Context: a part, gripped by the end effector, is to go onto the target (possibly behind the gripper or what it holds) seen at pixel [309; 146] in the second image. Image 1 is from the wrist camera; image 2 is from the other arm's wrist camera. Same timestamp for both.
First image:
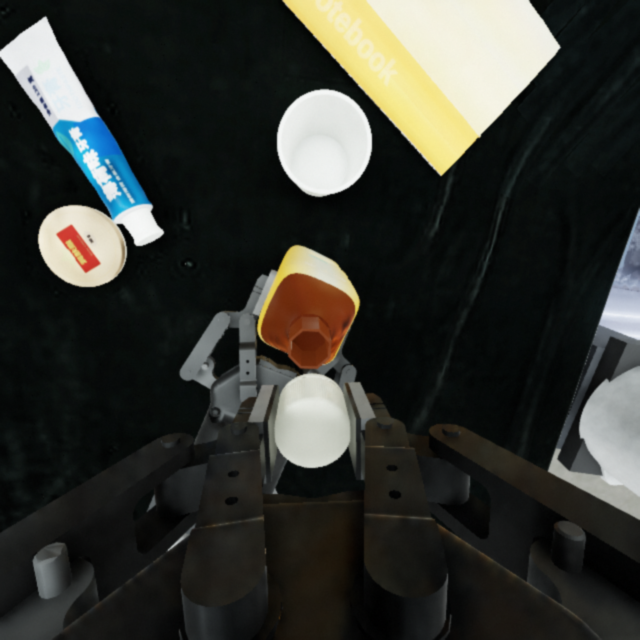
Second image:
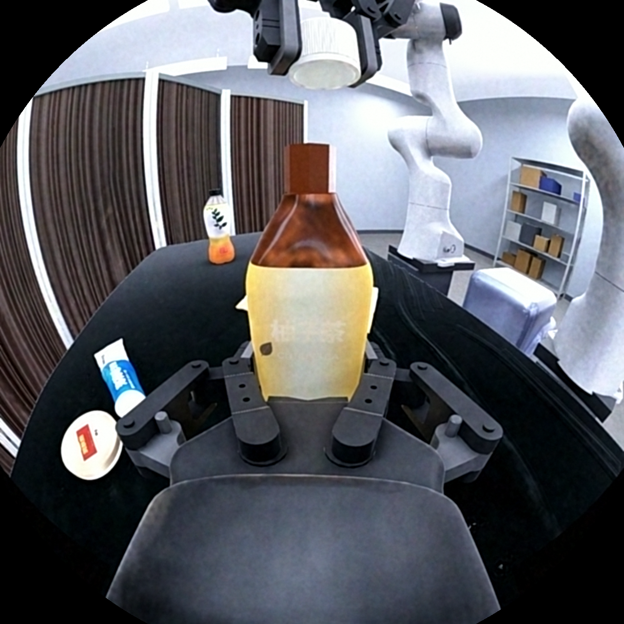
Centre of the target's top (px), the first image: (309, 349)
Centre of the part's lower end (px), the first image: (311, 404)
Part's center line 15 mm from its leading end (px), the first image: (312, 421)
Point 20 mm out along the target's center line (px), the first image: (310, 365)
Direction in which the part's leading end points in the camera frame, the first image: [-0.04, -0.20, 0.98]
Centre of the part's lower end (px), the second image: (324, 76)
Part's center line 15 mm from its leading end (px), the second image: (322, 50)
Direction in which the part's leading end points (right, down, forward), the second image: [0.04, 0.90, 0.44]
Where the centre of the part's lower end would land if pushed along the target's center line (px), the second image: (324, 142)
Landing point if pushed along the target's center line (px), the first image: (310, 373)
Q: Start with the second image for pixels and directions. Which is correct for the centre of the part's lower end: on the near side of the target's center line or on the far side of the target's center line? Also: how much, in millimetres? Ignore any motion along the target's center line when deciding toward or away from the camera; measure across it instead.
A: 12 mm to the near side
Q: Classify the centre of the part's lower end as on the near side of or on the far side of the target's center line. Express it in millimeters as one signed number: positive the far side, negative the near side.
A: -12
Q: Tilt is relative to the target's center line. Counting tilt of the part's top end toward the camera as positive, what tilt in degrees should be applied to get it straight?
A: 4.4°
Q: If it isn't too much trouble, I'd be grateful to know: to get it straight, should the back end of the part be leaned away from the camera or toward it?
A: Toward
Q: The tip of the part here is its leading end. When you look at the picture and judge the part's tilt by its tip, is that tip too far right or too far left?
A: The tip is too far right.
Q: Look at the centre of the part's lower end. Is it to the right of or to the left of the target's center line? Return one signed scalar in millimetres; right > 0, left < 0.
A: 6
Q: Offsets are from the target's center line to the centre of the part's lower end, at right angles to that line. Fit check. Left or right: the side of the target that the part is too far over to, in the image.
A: Right
